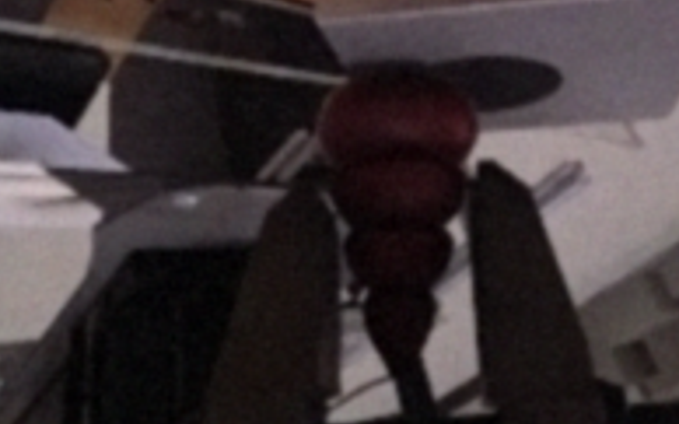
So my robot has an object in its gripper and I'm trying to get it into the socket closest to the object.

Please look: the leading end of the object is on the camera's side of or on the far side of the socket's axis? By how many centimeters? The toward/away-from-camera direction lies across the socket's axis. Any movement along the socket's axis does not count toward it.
Unclear from this view: probably between 0.90 cm to the camera's side and 0.10 cm to the far side. I'd look again from closer, or from another side.

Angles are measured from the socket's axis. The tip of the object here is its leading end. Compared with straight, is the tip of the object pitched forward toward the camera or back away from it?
The tip is pitched back away from the camera.

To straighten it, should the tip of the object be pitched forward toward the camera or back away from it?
The tip should be pitched forward toward the camera.
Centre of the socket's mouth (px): (480, 87)
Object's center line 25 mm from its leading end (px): (398, 215)
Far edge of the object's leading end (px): (402, 127)
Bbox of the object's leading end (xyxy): [328, 64, 466, 128]
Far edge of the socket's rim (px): (477, 112)
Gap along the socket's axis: 0.28 cm
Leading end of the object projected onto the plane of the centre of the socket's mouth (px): (397, 86)
